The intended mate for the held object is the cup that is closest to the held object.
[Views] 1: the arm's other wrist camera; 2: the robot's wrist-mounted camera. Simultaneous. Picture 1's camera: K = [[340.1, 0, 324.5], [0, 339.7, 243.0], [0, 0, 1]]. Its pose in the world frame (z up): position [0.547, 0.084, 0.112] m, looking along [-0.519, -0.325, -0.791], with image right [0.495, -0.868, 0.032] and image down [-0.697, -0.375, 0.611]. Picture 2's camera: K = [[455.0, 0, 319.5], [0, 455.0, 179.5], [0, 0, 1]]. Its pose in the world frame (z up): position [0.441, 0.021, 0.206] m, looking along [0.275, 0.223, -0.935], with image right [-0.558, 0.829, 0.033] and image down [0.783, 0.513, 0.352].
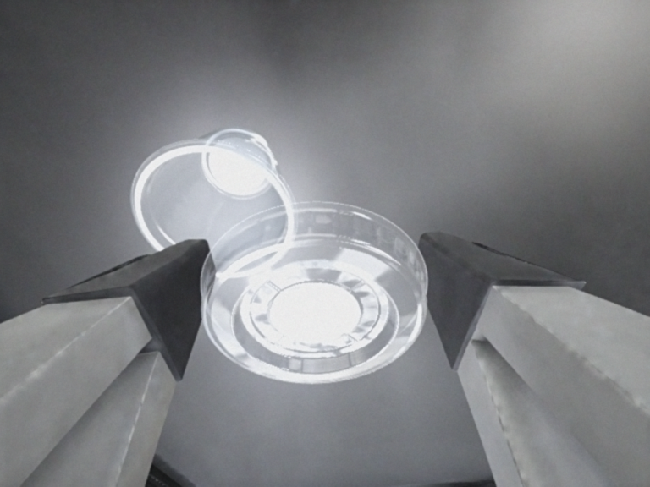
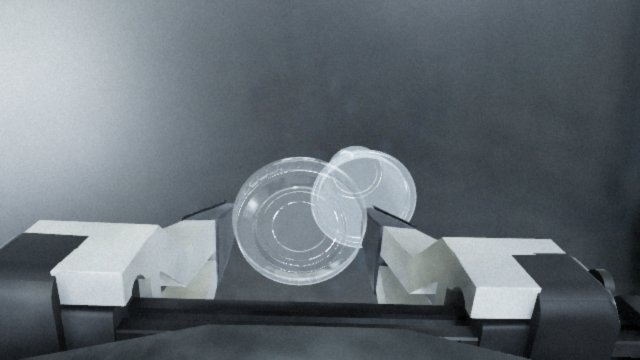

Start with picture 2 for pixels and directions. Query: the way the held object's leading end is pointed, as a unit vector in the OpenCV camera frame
[-0.04, -0.35, 0.94]
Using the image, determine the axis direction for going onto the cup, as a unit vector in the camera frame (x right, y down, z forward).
[-0.03, -0.35, 0.94]
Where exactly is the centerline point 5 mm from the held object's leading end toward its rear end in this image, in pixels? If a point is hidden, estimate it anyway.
(300, 227)
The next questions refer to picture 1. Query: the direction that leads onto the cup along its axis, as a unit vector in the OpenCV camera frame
[-0.03, -0.61, 0.79]
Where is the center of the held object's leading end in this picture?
(315, 297)
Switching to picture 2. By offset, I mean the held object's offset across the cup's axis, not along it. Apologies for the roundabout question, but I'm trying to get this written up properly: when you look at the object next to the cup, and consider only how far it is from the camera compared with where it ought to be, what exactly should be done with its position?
Move it farther from the camera
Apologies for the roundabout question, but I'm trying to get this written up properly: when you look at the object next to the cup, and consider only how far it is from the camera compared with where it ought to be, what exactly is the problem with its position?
It's too close to the camera
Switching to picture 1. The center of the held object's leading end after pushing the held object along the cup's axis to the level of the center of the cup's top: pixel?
(314, 226)
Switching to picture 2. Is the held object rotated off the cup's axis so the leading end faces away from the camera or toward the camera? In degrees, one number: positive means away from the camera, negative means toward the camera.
0.2
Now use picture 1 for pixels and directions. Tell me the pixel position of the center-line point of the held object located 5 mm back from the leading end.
(315, 316)
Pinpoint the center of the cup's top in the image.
(216, 220)
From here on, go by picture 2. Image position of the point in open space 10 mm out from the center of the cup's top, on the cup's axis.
(367, 212)
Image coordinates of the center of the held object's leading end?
(300, 221)
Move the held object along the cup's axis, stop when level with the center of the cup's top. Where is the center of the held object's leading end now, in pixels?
(300, 192)
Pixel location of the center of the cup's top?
(363, 201)
